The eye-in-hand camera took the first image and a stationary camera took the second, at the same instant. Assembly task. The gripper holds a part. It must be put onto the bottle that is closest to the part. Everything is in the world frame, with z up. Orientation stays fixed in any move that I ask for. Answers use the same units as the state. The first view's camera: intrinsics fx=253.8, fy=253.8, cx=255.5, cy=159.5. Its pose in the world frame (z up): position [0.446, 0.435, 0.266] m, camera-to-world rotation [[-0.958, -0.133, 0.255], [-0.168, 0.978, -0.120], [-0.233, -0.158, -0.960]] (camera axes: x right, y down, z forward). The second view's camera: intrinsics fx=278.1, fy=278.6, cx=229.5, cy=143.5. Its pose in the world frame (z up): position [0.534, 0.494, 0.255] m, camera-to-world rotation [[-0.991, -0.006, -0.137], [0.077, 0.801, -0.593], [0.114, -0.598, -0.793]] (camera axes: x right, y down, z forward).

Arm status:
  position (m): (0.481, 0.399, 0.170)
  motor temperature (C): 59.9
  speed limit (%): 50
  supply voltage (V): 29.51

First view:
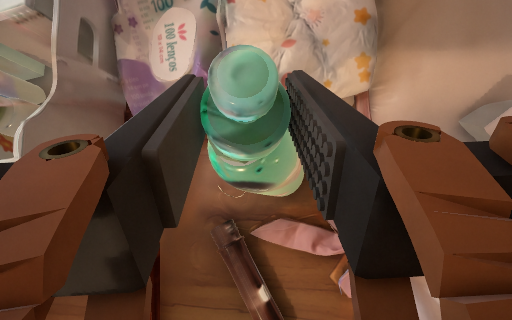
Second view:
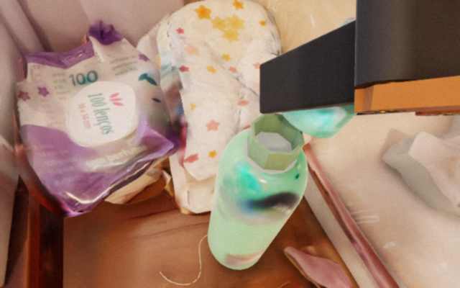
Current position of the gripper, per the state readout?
(0.481, 0.399, 0.170)
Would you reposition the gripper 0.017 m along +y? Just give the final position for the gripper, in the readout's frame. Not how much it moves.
(0.481, 0.416, 0.170)
